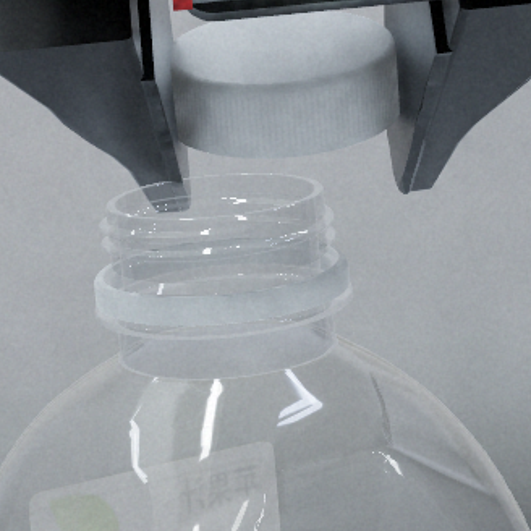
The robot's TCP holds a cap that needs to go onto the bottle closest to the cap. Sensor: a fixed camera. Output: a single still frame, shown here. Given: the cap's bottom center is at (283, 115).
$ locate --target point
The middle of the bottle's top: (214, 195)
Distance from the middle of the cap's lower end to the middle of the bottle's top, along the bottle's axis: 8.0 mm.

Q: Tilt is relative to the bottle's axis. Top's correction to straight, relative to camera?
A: 11° away from the camera.

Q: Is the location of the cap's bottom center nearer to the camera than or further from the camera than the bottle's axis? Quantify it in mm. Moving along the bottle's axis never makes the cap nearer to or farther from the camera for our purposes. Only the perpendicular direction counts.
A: Further, 22.7 mm

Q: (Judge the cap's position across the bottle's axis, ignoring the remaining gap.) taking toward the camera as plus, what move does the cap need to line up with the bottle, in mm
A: +22.7 mm

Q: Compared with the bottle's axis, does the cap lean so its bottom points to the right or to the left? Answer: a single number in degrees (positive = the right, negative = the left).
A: 0

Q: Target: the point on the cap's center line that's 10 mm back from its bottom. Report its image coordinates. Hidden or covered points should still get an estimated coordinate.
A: (279, 58)

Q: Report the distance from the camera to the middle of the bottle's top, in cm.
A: 38.1 cm

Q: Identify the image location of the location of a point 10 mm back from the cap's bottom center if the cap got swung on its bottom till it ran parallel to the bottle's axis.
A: (278, 56)

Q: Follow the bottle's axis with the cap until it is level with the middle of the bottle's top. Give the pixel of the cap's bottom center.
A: (287, 162)

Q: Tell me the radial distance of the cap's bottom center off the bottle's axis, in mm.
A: 25.9 mm
